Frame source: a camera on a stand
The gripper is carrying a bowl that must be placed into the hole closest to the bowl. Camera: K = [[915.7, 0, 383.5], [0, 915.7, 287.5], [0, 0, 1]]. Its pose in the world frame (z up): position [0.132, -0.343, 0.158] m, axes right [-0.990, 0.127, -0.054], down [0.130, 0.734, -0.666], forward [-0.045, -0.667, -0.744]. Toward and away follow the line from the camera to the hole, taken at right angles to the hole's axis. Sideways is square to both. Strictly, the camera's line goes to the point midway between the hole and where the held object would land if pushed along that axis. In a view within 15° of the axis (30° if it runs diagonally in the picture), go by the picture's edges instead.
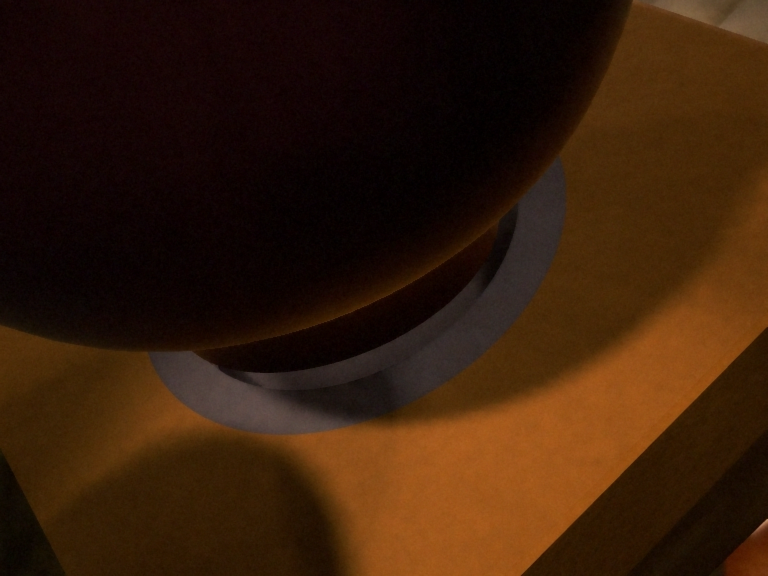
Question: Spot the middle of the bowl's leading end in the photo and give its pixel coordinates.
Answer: [331, 250]
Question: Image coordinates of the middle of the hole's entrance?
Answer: [341, 233]
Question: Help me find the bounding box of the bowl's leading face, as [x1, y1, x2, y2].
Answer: [171, 154, 500, 374]
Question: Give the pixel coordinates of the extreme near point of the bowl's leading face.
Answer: [391, 342]
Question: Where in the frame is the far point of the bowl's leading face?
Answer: [286, 182]
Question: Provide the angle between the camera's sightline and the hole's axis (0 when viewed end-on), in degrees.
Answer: 48
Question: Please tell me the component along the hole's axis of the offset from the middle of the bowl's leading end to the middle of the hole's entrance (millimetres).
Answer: 24.9
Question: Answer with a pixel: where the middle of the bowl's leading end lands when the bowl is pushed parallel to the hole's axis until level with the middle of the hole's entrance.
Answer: [389, 341]
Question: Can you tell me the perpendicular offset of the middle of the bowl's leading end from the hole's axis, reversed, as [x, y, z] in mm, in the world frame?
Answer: [5.5, -29.3, -1.8]
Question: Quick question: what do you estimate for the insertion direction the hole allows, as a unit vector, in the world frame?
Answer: [-0.30, 0.00, -0.95]
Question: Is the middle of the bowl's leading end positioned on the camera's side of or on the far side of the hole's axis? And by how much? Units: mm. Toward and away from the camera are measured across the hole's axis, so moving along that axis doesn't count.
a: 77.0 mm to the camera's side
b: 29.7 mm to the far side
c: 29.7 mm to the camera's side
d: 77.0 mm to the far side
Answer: c
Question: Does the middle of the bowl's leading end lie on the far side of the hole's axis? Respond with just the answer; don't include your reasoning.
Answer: No
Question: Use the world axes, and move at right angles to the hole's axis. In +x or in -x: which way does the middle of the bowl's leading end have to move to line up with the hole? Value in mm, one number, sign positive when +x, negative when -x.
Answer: 5.5
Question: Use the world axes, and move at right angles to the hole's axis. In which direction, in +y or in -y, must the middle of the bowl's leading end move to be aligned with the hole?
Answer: -y
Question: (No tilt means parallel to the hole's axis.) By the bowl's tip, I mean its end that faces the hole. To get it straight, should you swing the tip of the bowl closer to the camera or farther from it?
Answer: farther
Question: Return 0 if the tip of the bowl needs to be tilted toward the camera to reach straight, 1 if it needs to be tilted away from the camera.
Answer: 1
